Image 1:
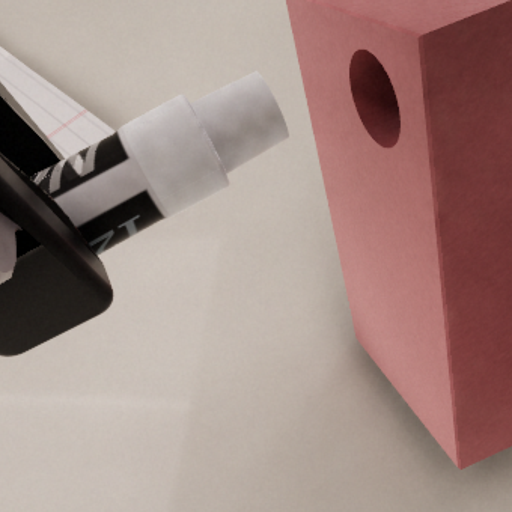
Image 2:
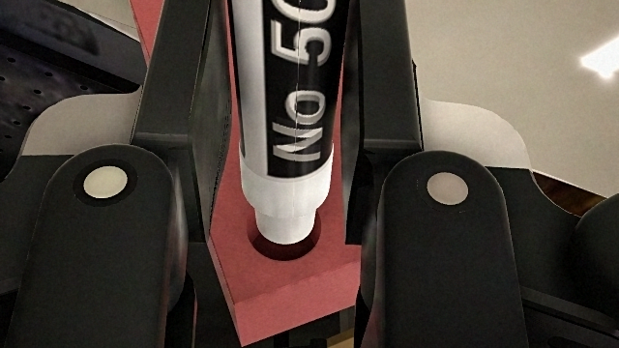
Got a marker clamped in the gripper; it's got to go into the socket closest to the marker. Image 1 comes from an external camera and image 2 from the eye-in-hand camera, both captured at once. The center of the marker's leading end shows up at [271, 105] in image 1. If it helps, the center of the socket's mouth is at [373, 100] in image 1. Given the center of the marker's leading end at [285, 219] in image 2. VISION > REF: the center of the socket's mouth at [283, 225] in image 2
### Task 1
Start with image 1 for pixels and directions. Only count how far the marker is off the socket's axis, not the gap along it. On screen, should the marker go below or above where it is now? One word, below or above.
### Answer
below

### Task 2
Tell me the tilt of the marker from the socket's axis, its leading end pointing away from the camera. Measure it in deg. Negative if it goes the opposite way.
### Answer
-6

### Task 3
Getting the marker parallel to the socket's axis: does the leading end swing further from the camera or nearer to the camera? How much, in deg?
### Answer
further, 6°

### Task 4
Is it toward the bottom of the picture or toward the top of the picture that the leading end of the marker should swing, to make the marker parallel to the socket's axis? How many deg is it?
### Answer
down, 7°

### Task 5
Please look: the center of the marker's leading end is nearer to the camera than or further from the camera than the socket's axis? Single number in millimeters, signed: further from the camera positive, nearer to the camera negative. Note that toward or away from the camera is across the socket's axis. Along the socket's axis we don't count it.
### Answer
-5.1

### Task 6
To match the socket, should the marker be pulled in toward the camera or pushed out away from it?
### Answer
Pushed out

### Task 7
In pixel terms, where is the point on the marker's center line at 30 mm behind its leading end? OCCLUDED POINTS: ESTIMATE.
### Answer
[112, 190]

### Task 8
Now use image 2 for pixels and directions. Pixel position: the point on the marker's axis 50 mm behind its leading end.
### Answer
[288, 24]

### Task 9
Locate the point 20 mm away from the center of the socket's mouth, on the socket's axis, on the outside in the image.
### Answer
[284, 185]

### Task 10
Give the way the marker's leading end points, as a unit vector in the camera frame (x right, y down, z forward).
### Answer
[-0.04, 0.63, 0.78]

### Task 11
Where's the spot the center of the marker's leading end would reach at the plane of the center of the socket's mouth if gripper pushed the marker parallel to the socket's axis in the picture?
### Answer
[284, 254]

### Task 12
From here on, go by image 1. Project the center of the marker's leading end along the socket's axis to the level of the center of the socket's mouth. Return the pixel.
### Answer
[375, 64]

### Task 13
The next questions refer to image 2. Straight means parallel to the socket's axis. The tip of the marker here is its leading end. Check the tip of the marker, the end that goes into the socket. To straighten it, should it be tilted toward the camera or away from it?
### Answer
Away from it

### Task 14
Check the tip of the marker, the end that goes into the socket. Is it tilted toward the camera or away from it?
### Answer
Toward the camera
